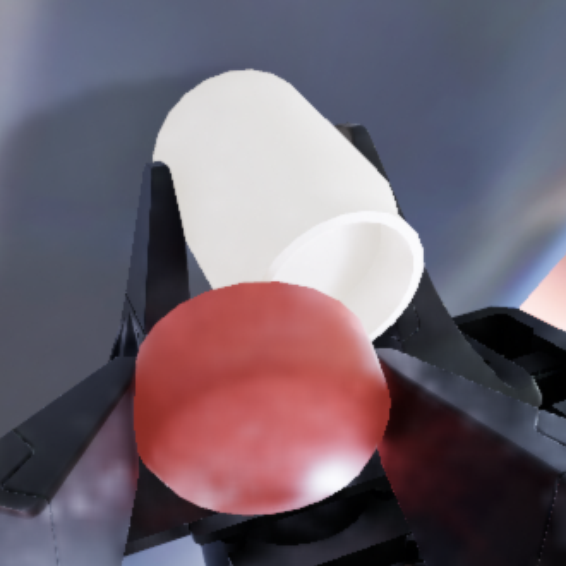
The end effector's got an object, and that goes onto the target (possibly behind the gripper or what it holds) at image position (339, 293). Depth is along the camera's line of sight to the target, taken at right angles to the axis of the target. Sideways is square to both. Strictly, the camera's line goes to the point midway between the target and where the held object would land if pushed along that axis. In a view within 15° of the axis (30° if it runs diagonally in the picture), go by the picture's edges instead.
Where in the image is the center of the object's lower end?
(253, 376)
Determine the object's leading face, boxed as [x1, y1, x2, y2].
[133, 281, 373, 450]
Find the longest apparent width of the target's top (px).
191 px
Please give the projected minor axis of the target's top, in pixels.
126 px
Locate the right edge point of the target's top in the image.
(422, 243)
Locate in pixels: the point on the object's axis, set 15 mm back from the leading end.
(264, 444)
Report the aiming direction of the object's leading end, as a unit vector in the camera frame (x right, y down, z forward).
[-0.07, -0.66, 0.75]
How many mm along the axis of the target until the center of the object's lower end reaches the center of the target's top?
7 mm
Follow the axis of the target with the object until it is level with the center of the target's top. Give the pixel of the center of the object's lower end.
(240, 350)
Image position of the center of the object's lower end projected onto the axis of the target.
(357, 317)
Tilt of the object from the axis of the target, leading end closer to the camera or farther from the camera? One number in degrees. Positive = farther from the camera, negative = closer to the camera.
6.7
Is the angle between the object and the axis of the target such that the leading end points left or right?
Right
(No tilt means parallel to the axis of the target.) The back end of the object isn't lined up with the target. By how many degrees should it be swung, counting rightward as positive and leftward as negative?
+12.6°
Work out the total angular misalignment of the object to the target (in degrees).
14.3 degrees
